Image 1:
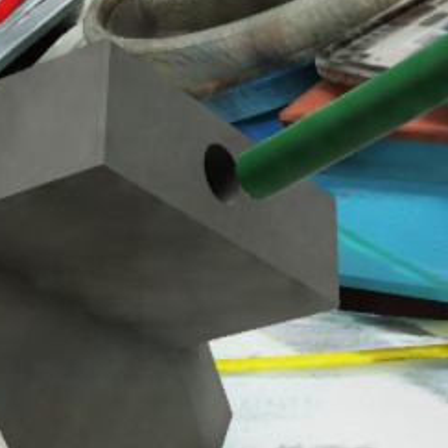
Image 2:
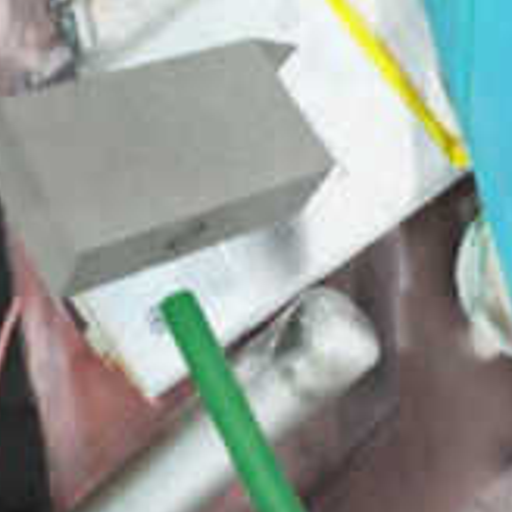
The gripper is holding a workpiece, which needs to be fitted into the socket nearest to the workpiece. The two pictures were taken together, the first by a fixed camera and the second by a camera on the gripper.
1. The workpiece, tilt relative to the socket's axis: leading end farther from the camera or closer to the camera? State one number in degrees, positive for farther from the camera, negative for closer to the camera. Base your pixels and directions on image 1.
3
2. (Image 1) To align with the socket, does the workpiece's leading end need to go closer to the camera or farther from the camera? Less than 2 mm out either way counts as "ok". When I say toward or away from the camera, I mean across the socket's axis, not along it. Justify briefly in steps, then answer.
Image 1: leading end at (250, 178), socket at (222, 174)
Image 2: leading end at (175, 299), socket at (187, 236)
Let g be the gap along the axis, d the offset away from image 1's camera, and s the offset downward in image 1
s ≈ 1.6 mm
In image 1 it looks 3.1 mm out along the axis: 0.85 g + 0.52 d = 3.1
In image 2 it looks -6.9 mm across the axis (right is positive): 1.0 d + 0.01 s = -6.9
Solving: g = 7.9 mm, d = -6.9 mm
=> farther
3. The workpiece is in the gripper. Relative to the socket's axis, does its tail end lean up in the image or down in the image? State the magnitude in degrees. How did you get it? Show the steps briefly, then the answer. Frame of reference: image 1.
Leading end at (250, 178)
20 mm back along its center line: (378, 106)
If it were straight, that would be at (394, 133)
The difference has a component of 30.7 px up in the image
At about 8.78 px/mm, that's 30.7 / 8.78 = 3.5 mm
Its tail end leans asin(3.5 / 20) = 10° that way, so its leading end points down in the image
=> up, 10°
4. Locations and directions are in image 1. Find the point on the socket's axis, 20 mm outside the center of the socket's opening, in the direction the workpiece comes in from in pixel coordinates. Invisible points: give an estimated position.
(356, 131)
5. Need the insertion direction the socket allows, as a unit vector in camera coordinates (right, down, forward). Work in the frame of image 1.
[-0.85, 0.26, 0.46]
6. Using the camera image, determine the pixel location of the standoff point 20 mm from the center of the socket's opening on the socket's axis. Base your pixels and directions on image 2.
(246, 336)
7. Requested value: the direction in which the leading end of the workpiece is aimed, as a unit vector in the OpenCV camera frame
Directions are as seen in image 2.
[-0.45, -0.76, 0.47]
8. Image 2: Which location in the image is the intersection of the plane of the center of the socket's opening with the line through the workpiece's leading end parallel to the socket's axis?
(153, 260)
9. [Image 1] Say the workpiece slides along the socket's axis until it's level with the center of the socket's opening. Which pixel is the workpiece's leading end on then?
(198, 195)
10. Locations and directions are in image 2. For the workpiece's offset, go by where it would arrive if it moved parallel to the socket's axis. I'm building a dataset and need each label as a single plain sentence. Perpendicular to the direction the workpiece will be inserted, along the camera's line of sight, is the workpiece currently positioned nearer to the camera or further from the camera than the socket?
It is positioned further from the camera.
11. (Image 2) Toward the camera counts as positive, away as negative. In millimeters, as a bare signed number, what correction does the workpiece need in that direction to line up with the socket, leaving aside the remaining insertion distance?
1.9
